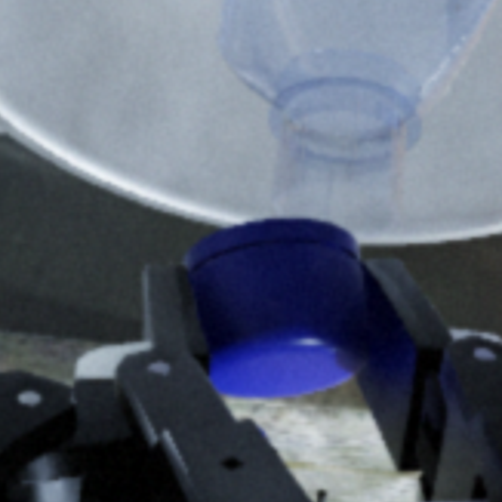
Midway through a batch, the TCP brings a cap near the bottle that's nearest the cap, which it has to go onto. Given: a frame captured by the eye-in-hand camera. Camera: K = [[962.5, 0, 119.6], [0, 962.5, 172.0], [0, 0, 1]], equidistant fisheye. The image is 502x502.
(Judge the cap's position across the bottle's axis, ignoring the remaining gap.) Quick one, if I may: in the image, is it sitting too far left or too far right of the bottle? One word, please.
left
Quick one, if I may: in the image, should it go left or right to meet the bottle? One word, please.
right
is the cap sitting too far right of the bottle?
no
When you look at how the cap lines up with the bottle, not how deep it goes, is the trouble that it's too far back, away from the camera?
No
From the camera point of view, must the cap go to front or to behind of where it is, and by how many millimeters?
To behind, 11 mm
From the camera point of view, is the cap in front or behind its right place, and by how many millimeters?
In front, 11 mm
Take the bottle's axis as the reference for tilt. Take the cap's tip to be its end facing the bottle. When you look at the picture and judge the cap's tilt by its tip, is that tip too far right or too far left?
The tip is too far left.
